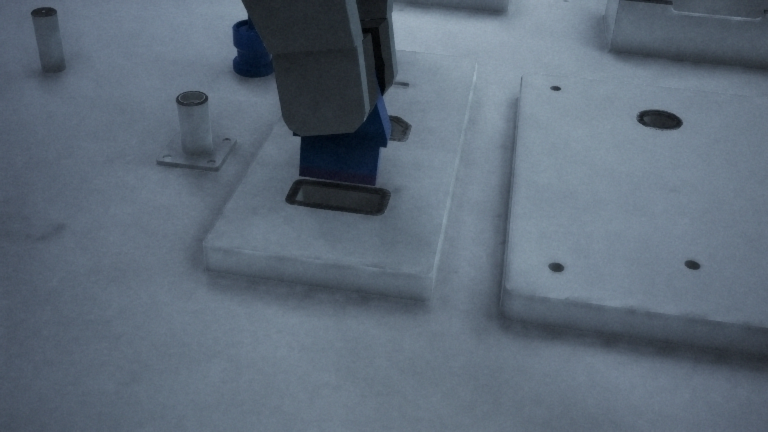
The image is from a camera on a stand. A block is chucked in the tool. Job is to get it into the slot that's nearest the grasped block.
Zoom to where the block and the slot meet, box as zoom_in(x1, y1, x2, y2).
zoom_in(230, 100, 400, 270)
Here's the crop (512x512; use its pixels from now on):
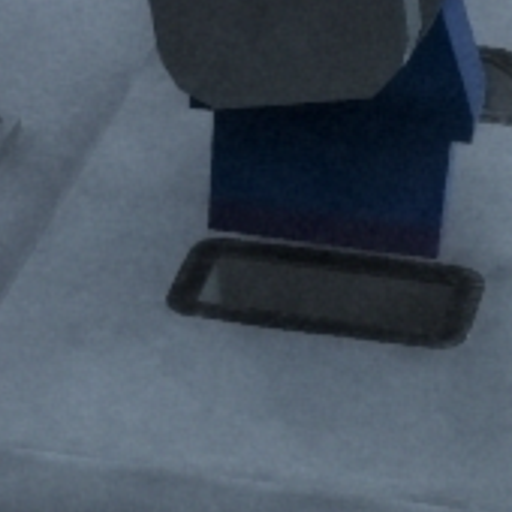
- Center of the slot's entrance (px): (325, 291)
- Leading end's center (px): (328, 229)
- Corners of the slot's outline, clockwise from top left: (217, 251), (455, 280), (438, 332), (193, 301)
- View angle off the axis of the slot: 57 degrees
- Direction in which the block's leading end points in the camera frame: [-0.10, 0.90, 0.42]
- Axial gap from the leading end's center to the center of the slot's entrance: 5 mm
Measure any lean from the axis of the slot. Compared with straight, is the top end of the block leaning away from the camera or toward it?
Away
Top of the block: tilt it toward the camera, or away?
Toward
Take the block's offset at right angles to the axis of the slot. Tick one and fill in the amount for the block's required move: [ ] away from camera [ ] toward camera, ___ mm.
Toward camera, 2 mm
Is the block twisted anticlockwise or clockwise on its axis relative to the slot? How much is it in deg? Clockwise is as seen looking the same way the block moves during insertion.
3 degrees anticlockwise
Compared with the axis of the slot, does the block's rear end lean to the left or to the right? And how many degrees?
4 degrees right
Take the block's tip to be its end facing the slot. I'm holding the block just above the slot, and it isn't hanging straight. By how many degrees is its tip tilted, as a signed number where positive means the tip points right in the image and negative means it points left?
-4°
